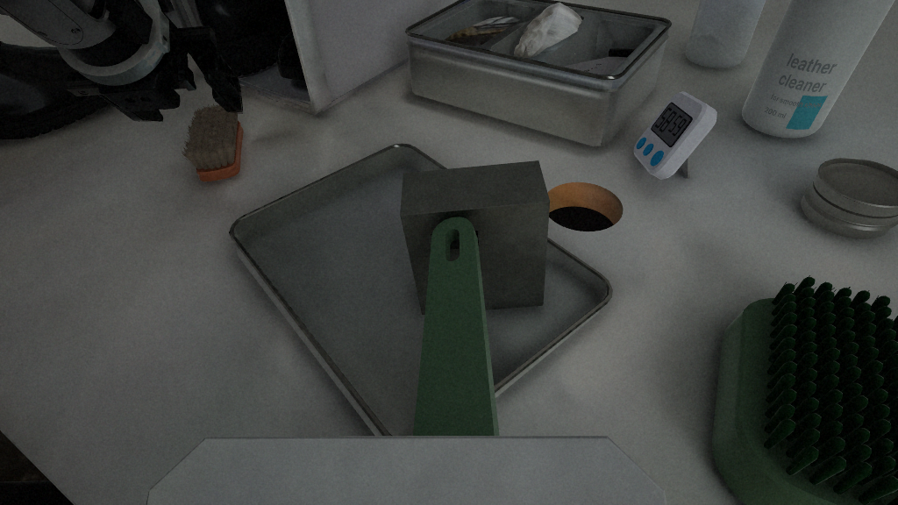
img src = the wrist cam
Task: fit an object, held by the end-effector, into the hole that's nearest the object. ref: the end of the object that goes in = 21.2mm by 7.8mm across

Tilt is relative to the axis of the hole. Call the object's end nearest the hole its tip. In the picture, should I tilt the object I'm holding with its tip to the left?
Yes
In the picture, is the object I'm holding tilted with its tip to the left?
No
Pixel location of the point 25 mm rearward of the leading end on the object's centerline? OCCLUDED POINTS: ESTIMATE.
[454, 261]
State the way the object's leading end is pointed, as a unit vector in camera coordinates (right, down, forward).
[0.00, -0.76, 0.65]
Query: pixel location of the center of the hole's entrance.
[454, 240]
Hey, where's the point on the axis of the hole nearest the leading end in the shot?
[454, 243]
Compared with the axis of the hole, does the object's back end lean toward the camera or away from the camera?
away
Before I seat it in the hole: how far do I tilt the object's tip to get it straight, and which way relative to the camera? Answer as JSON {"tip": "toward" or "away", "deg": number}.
{"tip": "away", "deg": 5}
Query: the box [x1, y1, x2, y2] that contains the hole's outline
[428, 230, 479, 251]
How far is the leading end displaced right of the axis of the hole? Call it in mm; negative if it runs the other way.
+1
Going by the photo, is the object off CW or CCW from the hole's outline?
It's off 11° CCW.
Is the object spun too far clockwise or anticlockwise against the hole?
anticlockwise
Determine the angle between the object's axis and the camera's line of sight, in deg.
46 deg
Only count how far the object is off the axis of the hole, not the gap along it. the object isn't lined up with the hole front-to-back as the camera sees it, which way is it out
forward, toward the camera
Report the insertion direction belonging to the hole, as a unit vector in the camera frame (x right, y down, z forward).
[-0.02, -0.70, 0.71]
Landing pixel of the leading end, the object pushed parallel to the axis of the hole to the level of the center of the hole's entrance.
[454, 219]
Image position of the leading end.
[454, 222]
